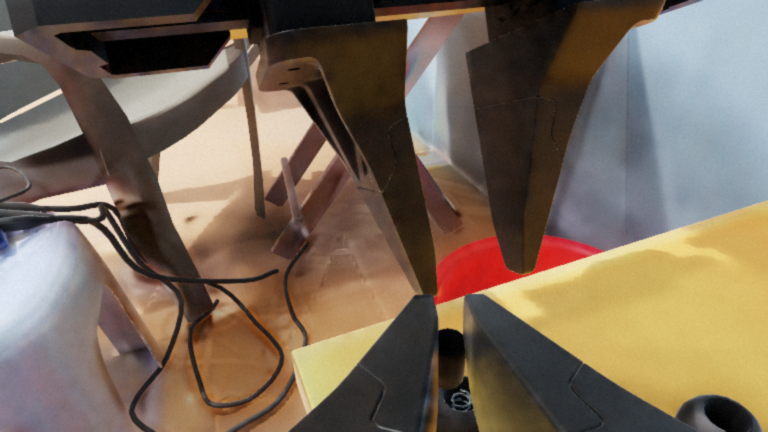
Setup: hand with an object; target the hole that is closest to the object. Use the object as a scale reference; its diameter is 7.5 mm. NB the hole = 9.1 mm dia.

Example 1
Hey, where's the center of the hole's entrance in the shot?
(462,394)
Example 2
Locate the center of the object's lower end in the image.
(446,375)
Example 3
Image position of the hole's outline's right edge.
(482,396)
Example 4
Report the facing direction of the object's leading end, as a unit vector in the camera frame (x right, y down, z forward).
[0.04, 0.76, 0.65]
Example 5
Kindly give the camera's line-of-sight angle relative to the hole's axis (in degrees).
39
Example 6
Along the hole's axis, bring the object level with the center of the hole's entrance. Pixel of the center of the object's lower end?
(445,398)
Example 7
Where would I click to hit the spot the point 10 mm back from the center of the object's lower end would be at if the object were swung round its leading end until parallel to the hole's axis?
(447,343)
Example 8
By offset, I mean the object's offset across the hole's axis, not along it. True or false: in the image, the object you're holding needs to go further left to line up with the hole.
False
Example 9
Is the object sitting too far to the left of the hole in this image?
Yes
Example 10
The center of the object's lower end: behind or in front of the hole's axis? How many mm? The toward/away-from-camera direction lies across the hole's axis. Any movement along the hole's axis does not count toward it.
1.7 mm in front
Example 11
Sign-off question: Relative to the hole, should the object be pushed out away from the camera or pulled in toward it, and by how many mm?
Out away from the camera, 1.7 mm
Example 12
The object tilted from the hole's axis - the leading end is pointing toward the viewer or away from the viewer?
Away
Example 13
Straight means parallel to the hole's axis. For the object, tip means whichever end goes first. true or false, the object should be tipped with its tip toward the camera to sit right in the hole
true
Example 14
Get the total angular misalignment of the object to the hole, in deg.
9
